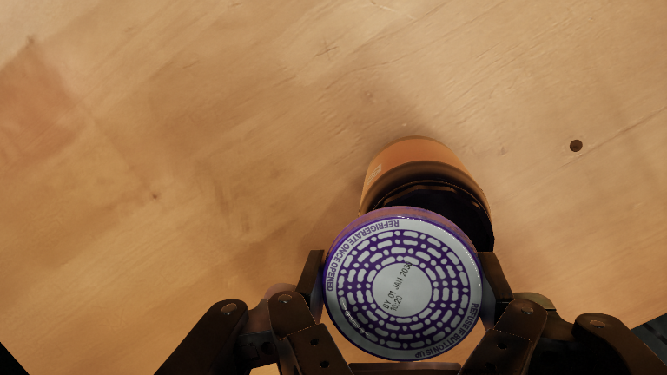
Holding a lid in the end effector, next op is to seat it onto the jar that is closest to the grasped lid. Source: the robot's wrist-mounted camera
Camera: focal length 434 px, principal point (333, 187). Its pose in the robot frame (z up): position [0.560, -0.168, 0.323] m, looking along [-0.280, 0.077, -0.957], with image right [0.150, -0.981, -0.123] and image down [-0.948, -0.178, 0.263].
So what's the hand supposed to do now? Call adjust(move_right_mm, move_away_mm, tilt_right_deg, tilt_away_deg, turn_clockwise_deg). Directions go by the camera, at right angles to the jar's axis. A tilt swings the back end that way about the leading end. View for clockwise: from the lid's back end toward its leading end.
adjust(14.0, -2.8, 0, 1, 0)
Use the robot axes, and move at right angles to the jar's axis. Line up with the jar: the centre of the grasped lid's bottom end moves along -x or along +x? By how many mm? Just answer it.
7.1 mm +x
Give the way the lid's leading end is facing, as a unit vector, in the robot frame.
[-0.02, 0.00, -1.00]
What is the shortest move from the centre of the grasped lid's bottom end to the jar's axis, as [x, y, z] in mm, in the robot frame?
[7.1, -12.3, 0.0]
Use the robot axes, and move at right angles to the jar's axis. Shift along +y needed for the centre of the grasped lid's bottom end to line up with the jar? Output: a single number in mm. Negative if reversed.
-12.3
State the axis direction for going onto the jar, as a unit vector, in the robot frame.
[0.00, 0.00, -1.00]
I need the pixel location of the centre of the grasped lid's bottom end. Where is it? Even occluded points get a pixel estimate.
(401, 281)
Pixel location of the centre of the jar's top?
(428, 249)
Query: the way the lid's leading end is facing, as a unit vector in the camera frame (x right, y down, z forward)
[0.13, -0.25, 0.96]
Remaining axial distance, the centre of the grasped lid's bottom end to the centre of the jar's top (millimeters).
23.7 mm
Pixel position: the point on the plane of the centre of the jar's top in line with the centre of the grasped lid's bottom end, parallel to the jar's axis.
(399, 257)
